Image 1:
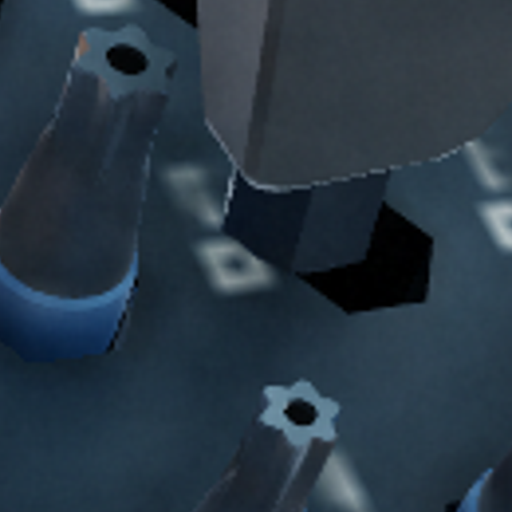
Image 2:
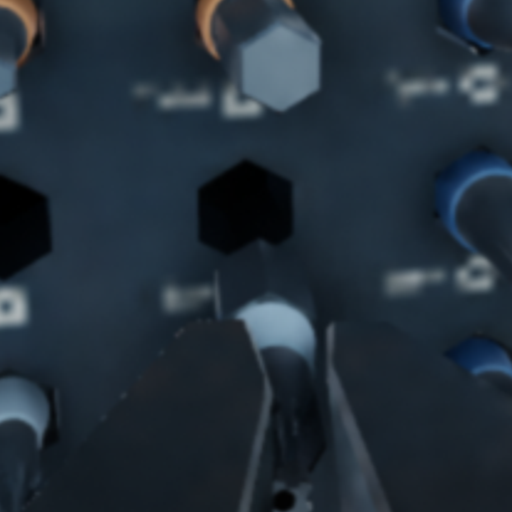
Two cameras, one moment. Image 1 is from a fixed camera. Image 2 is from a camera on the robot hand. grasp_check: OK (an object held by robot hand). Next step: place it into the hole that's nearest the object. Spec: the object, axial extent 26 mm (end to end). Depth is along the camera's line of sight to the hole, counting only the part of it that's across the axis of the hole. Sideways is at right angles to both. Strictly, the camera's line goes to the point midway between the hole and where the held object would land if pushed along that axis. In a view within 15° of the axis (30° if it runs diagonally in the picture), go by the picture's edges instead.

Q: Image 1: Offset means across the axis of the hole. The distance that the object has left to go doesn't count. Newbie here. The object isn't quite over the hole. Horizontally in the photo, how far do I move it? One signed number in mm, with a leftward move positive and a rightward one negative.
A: -3.1 mm
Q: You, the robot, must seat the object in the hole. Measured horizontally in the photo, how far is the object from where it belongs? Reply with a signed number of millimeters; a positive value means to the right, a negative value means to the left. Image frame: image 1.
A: -3.1 mm
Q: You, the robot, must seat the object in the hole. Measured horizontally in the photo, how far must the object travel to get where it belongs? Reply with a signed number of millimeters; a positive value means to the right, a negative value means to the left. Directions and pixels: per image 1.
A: +3.1 mm
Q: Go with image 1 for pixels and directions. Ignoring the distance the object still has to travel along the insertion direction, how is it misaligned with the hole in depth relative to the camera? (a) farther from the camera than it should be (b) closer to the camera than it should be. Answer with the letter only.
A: b
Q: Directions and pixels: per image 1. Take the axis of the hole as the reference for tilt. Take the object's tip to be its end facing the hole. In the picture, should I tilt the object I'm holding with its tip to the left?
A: Yes
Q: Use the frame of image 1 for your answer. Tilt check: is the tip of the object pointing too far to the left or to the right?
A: right
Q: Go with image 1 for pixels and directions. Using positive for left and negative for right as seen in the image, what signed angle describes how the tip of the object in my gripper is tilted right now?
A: -5°
